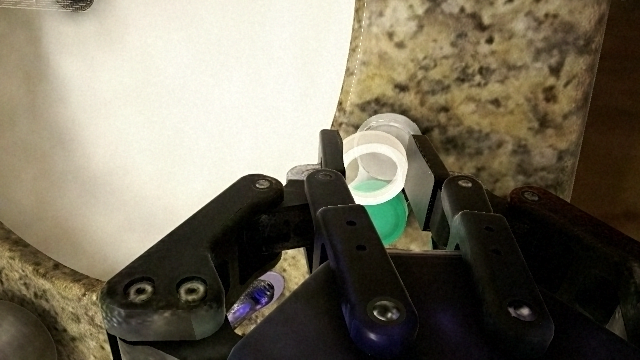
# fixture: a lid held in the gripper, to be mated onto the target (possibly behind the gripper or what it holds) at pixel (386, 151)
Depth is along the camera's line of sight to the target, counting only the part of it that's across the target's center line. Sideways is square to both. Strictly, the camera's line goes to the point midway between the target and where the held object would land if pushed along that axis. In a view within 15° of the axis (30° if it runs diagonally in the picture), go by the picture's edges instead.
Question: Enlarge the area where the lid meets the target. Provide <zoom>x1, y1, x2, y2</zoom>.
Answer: <zoom>310, 80, 470, 240</zoom>
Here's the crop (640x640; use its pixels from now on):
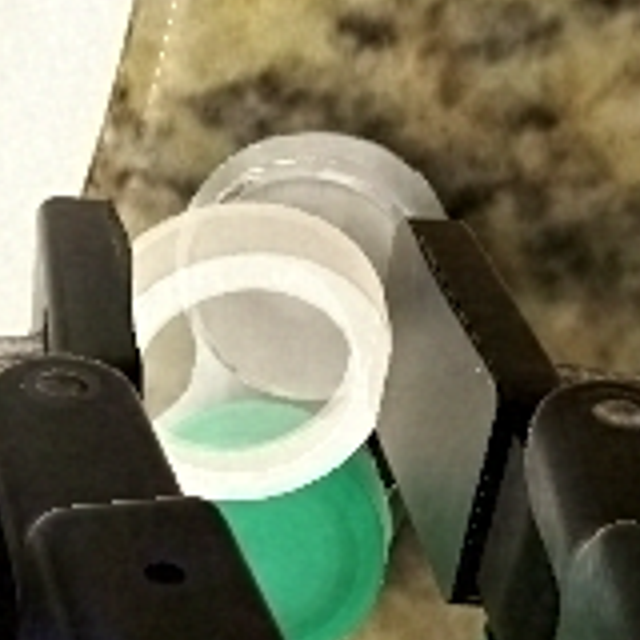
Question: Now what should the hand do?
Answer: Tilt the lid's tail end 20.8° left and 4.8° to the near side, pivoting on its leading end. Shift the lid 4.5 mm right and 3.1 mm to the near side. Then guide it straight on.
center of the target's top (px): (304, 287)
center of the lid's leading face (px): (233, 337)
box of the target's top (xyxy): [184, 167, 429, 402]
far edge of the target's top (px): (254, 389)
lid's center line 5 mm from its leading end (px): (239, 363)
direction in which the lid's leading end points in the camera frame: [-0.03, -0.57, 0.82]
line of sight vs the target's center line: 20.1°
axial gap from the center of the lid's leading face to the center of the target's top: 14.2 mm
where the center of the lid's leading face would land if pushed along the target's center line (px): (256, 293)
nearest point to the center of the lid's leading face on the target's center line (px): (285, 330)
